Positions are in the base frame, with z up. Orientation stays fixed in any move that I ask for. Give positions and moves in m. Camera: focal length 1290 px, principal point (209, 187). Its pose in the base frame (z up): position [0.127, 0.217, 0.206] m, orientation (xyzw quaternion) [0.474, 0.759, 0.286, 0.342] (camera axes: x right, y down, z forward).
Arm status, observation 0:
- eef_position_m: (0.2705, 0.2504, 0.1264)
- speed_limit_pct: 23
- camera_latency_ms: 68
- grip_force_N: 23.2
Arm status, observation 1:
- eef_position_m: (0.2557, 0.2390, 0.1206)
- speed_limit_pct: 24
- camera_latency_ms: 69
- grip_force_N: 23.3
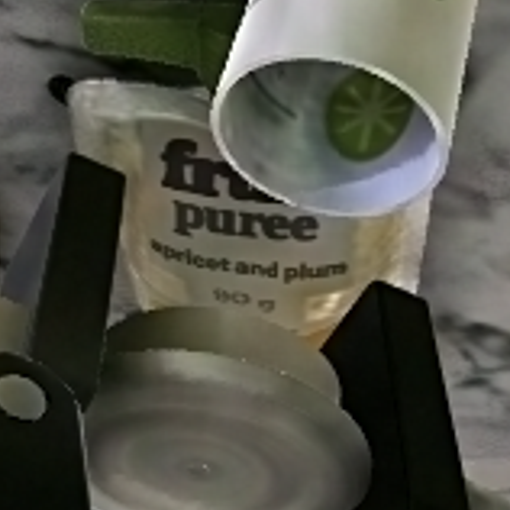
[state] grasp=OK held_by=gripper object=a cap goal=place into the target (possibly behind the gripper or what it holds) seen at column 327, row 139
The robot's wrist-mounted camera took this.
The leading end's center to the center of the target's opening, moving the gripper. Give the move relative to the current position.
(-0.0035, 0.0045, -0.0355)
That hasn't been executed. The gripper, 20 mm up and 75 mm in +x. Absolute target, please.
(0.3307, 0.2390, 0.1406)
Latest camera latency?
69 ms
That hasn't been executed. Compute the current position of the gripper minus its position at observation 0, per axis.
(-0.0148, -0.0114, -0.0058)
